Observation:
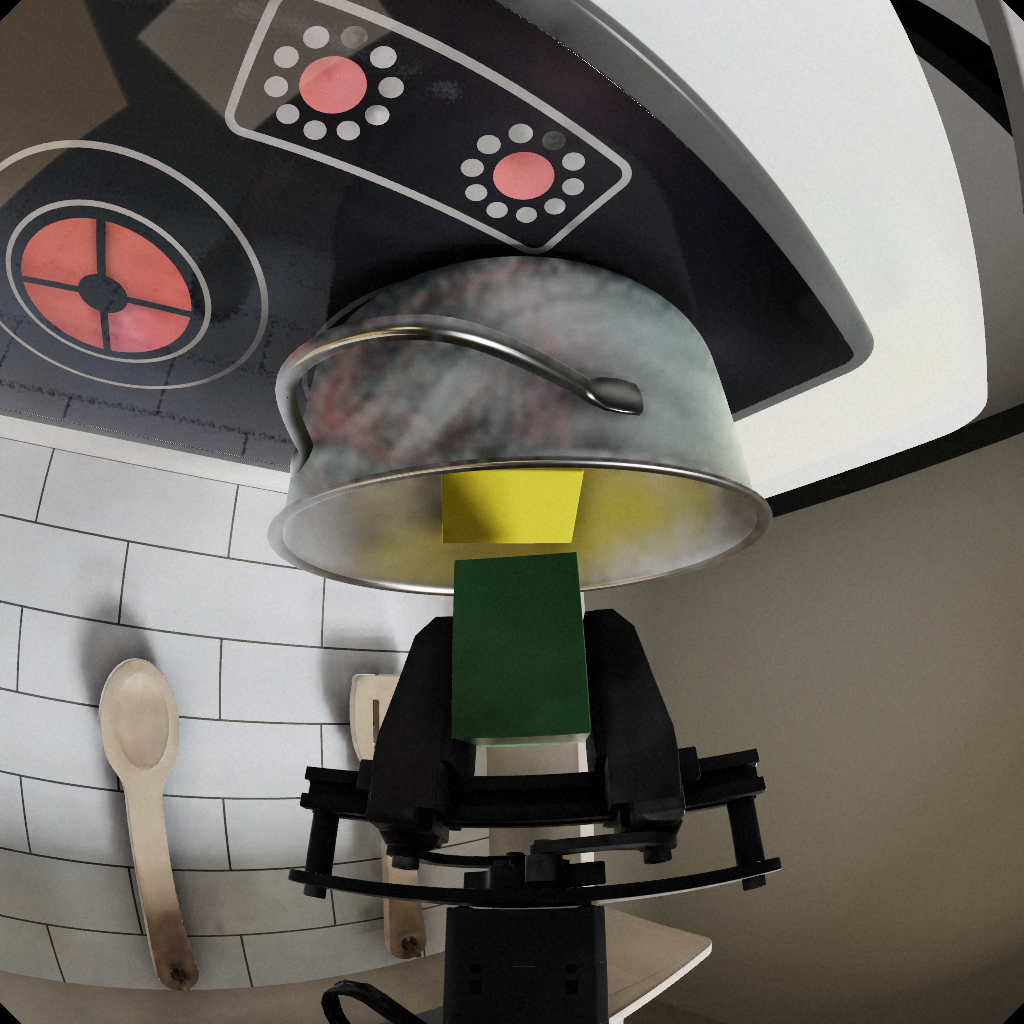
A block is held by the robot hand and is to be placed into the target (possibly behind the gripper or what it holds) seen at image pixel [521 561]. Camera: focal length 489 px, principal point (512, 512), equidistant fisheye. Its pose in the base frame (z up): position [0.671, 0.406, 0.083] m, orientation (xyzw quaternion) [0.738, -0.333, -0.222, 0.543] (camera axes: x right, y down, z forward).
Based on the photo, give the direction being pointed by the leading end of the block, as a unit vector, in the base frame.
[-0.15, -0.15, -0.98]
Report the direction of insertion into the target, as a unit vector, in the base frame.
[0.00, 0.00, -1.00]
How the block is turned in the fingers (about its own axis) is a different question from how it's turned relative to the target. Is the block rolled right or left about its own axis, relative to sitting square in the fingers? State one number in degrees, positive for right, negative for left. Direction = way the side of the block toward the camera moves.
0
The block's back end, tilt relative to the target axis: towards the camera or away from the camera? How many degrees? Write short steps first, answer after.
If it were straight, the block would be seen about 81° from end-on
It's seen about 69° from end-on
Its back end leans 81 - 69 = 12° towards the camera, so its leading end points away from the camera
Final answer: Towards, 12°
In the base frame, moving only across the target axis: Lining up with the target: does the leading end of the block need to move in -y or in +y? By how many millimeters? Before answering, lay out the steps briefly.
Move right ≈ -0.2 mm, along [0.70, -0.71, 0.00]
Move away from the camera ≈ -0.4 mm, along [-0.71, -0.70, 0.00]
y: -0.2 × -0.71 + -0.4 × -0.7 = 0.4 mm
Final answer: +y, 0.4 mm
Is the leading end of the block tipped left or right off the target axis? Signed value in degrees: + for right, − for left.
0
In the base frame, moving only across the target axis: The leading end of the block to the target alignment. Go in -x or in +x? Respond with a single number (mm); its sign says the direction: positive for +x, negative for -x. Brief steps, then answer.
Move right ≈ -0.2 mm, along [0.70, -0.71, 0.00]
Move away from the camera ≈ -0.4 mm, along [-0.71, -0.70, 0.00]
x: -0.2 × 0.7 + -0.4 × -0.71 = 0.1 mm
Final answer: +0.1
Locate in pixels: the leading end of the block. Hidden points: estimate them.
(522, 588)
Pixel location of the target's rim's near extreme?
(517, 470)
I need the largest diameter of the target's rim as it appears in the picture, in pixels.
480 px
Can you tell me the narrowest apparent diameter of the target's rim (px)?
124 px
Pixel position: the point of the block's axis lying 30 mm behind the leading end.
(527, 710)
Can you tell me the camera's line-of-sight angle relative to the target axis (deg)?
78°
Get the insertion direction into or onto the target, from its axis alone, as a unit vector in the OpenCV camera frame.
[-0.03, -0.95, 0.31]
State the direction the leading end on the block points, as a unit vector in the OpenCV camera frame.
[-0.03, -0.86, 0.50]
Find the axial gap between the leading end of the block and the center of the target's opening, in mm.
6.6 mm
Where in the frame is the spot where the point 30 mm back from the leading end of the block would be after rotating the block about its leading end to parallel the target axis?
(527, 710)
